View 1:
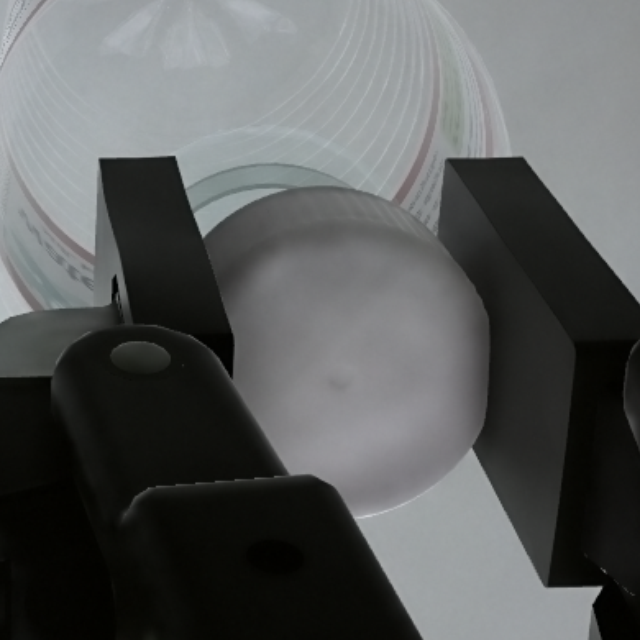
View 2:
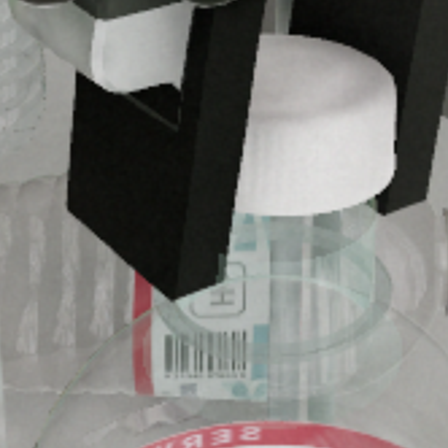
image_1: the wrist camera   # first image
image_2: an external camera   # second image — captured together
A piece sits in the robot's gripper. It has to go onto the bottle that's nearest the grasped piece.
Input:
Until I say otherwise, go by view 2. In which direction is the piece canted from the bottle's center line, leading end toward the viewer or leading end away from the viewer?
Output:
toward
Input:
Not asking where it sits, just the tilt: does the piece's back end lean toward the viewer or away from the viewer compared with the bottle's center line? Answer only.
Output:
away
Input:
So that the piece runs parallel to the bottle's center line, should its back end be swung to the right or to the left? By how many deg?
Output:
left, 1°
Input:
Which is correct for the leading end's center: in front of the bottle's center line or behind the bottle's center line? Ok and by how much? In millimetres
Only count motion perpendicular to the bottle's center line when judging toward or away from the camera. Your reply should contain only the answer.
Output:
behind, 4.1 mm
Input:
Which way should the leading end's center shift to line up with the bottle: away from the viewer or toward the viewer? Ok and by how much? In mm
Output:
toward, 4.1 mm
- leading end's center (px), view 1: (316, 333)
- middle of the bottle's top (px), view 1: (268, 303)
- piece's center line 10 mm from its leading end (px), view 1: (339, 373)
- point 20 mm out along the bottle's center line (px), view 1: (290, 389)
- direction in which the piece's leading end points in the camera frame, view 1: [-0.01, -0.20, 0.98]
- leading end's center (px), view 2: (277, 162)
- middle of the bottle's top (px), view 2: (274, 284)
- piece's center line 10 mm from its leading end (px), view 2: (280, 84)
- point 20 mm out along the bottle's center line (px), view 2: (277, 139)
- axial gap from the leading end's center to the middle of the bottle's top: 14.5 mm
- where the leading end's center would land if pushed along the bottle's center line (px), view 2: (275, 265)
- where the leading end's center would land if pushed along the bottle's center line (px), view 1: (297, 275)
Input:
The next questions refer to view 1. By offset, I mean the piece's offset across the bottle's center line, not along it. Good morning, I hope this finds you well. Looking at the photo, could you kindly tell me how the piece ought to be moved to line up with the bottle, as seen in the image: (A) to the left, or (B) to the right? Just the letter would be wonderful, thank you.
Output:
A
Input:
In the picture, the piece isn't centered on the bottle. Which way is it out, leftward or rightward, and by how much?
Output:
Rightward, 3.5 mm
